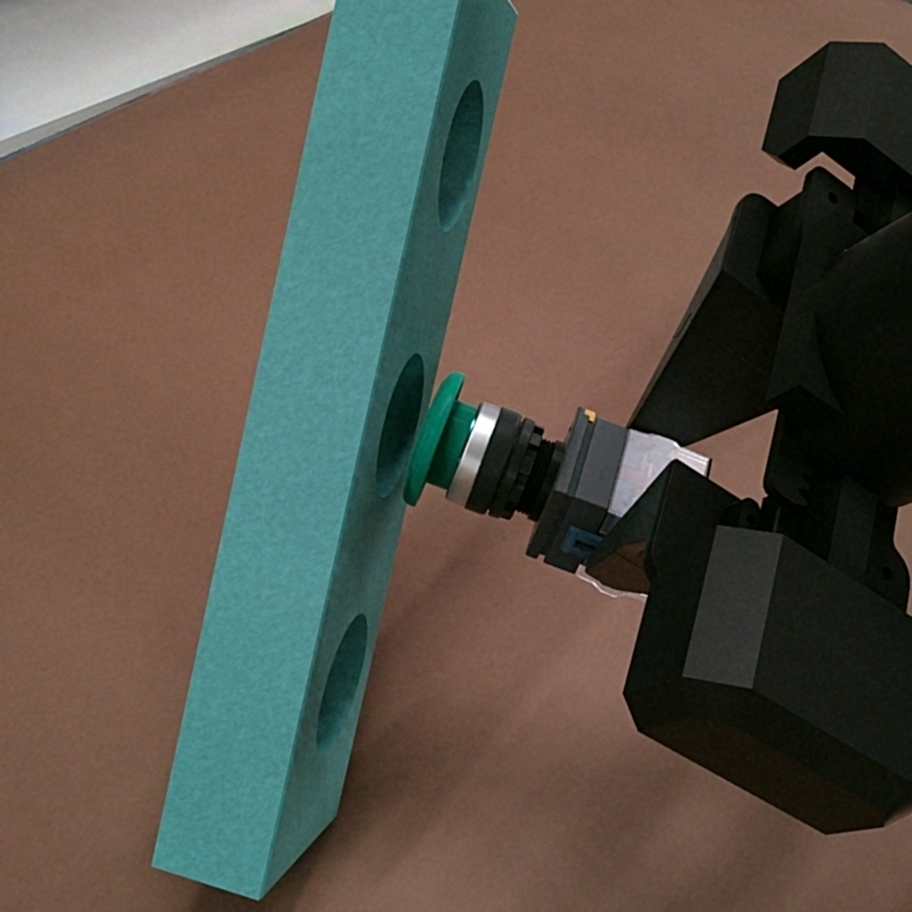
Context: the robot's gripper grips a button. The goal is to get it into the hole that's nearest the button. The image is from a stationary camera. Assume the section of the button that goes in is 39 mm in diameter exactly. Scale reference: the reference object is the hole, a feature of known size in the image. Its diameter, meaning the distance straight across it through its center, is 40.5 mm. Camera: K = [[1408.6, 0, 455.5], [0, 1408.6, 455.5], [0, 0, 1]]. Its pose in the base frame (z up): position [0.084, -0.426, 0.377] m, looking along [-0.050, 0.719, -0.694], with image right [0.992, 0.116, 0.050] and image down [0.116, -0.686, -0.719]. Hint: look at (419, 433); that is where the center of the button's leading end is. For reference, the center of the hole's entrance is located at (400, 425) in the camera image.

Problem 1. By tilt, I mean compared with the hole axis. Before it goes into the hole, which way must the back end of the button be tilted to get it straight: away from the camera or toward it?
The back end must be tilted 9.9° toward the camera.
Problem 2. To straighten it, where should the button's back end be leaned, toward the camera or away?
It should be leaned toward the camera.
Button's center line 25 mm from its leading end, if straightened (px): (506, 455)
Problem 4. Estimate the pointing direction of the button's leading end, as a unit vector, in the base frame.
[-0.97, 0.14, 0.20]
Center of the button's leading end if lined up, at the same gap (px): (418, 430)
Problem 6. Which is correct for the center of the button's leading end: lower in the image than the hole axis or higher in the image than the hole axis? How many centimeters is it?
0.1 cm lower
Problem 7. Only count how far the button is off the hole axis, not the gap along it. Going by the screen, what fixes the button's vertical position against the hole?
Bring it higher
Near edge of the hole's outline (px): (384, 421)
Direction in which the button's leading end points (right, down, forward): [-0.94, -0.35, 0.01]
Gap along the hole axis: 0.5 cm
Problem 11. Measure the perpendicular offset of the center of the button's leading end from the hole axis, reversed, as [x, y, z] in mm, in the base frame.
[-0.1, -0.3, 1.6]
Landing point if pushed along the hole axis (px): (401, 429)
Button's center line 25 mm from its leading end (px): (504, 465)
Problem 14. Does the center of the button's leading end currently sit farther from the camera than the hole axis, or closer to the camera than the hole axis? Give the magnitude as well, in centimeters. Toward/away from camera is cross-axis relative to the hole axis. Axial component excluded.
0.1 cm farther
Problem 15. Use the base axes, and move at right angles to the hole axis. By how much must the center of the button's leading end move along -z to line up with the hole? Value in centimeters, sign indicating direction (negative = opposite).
-0.2
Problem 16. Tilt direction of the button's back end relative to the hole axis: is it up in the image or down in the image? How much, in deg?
6.5° down
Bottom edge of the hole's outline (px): (383, 497)
